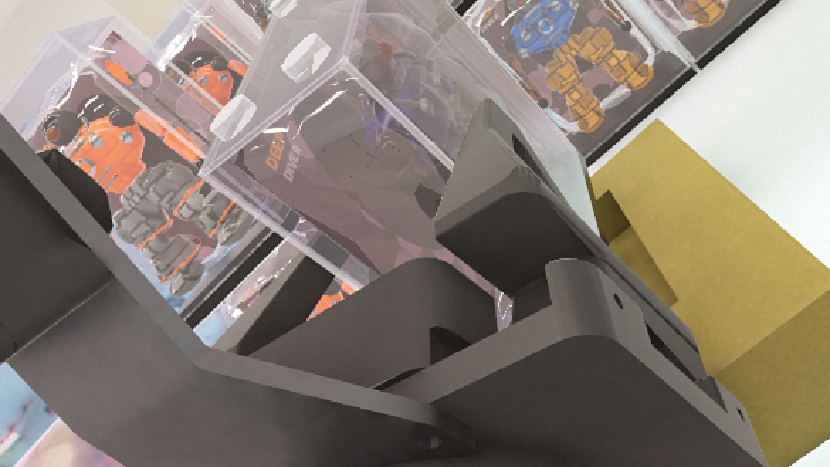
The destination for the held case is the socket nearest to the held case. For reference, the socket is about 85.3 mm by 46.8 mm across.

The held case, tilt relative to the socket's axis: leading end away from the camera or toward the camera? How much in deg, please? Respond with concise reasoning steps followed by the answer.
If it were straight, the held case would be seen about 64° from end-on
It's seen about 49° from end-on
Its rear end leans 64 - 49 = 15° toward the camera, so its leading end points away from the camera
Answer: Away, 15°
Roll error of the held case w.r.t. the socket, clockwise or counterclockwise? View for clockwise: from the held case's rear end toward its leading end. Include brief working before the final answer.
Across its leading end, its midline runs from (495, 294) to (605, 234)
Matched to the socket, that would run from (497, 304) to (601, 225)
So it's rolled about 12° clockwise
Answer: Clockwise
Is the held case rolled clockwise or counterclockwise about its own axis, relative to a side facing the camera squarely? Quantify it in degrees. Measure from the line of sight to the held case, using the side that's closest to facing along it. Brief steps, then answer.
Across its leading end, its midline runs from (495, 294) to (605, 234)
Square to the camera, that would run from (502, 313) to (593, 217)
So it's rolled about 27° clockwise
Answer: Clockwise, 27°
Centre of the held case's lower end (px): (548, 265)
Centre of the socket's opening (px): (586, 278)
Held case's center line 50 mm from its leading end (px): (457, 179)
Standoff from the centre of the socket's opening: 13.7 mm
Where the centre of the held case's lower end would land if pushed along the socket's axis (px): (574, 289)
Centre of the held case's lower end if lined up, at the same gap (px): (560, 253)
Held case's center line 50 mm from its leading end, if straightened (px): (445, 170)
